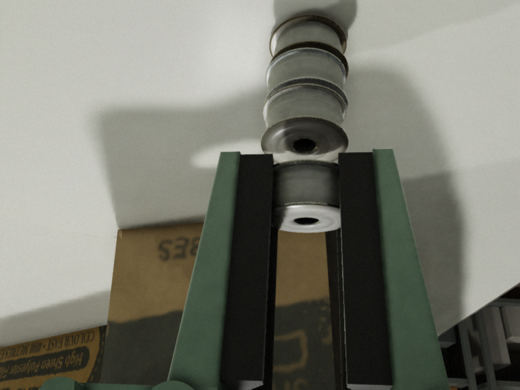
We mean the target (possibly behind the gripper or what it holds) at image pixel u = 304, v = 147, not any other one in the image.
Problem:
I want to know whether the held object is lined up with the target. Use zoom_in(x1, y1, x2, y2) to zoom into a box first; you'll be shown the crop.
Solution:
zoom_in(240, 100, 400, 260)
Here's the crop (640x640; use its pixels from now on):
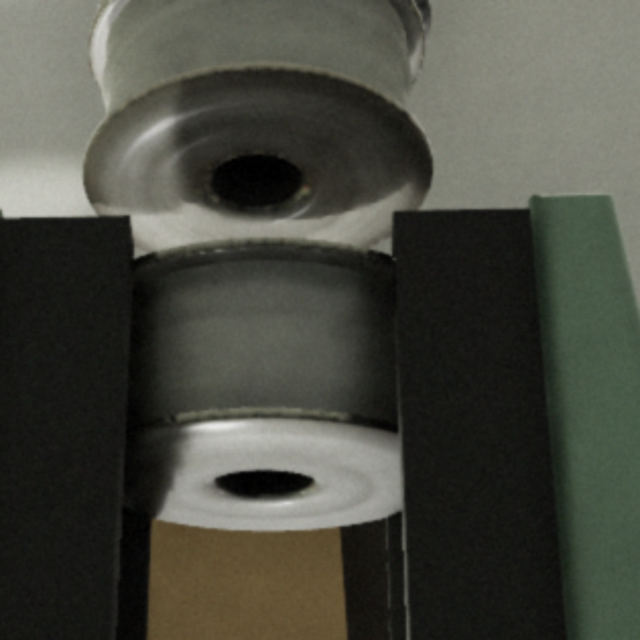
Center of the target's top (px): x=256, y=188
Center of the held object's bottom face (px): x=264, y=301
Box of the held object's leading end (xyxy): [83, 226, 449, 364]
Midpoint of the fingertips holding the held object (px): x=265, y=345
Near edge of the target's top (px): x=255, y=77
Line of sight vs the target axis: 54°
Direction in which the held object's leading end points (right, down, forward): [0.03, -0.94, 0.34]
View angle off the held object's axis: 68°
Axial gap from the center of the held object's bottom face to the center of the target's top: 9 mm
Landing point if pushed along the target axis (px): x=263, y=183
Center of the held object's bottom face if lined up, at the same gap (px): x=257, y=306
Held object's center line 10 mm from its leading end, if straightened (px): x=266, y=446

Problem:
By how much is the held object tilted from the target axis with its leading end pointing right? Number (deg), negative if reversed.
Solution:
0

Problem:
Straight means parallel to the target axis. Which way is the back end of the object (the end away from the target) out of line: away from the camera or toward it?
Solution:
Away from the camera

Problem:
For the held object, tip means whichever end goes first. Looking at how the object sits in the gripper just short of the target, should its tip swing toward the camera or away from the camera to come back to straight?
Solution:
Its tip should swing 10° away from the camera.
